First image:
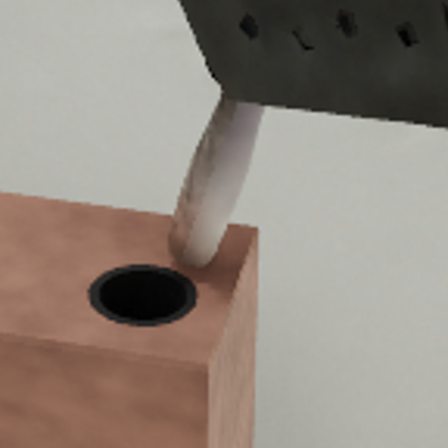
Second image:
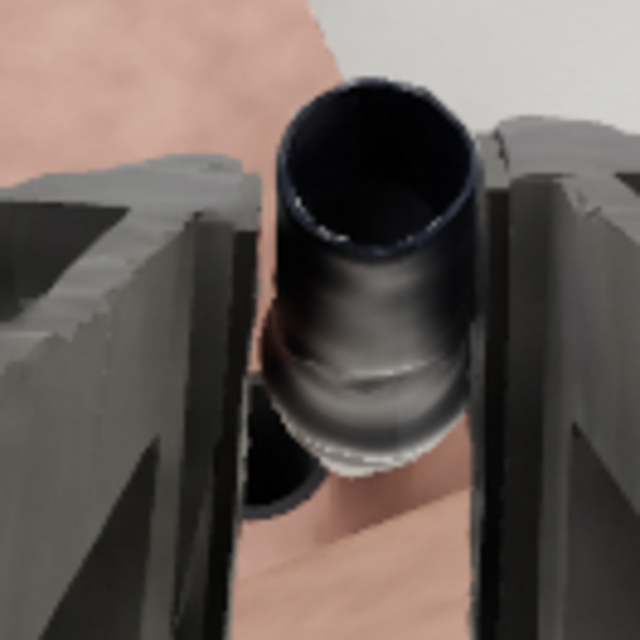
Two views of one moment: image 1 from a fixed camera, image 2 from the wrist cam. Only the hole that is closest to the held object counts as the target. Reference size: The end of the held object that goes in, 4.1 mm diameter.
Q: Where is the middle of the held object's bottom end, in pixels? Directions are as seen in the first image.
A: (187, 258)

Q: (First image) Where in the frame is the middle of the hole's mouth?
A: (142, 294)

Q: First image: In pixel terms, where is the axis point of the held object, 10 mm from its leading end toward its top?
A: (223, 142)

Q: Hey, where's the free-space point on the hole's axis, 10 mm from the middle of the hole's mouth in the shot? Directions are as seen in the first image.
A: (143, 174)

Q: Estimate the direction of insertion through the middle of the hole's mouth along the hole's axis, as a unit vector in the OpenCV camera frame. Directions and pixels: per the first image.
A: [0.05, 0.87, 0.49]

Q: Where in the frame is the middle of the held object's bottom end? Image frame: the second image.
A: (352, 446)

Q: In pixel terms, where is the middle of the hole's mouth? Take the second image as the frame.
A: (254, 445)

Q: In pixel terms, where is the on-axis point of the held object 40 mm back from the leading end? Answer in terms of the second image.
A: (361, 171)

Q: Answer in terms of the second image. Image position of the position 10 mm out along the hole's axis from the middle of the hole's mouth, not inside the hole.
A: (221, 347)

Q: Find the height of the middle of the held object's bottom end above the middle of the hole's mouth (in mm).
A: 0.8 mm

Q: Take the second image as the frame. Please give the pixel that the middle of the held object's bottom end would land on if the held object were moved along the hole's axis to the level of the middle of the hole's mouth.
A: (354, 453)

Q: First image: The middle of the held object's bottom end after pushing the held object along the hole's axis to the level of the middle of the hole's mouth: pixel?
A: (187, 267)

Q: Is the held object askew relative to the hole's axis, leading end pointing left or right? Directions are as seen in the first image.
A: left

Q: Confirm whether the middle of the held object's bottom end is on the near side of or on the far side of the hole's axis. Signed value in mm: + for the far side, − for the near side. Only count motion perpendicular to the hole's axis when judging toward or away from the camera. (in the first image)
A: 3.5

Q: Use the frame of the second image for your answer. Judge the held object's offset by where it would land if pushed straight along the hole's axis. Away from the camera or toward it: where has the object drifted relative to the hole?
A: Toward it
